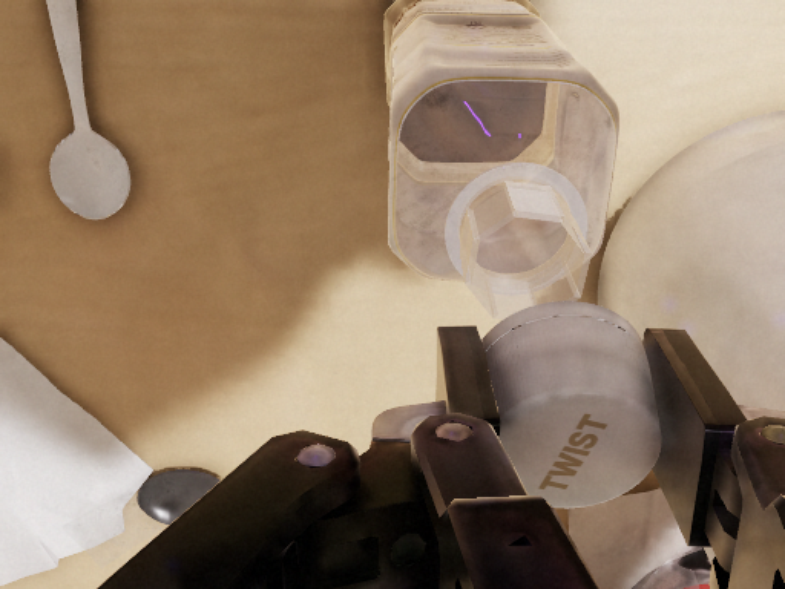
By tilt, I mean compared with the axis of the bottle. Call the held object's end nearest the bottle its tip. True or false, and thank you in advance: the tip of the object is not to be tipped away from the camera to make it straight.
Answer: False

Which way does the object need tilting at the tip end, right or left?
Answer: Left

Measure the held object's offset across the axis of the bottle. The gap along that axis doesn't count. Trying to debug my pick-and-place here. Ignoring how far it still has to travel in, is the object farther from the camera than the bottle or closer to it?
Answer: Farther

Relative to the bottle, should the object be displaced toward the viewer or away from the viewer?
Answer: Toward the viewer
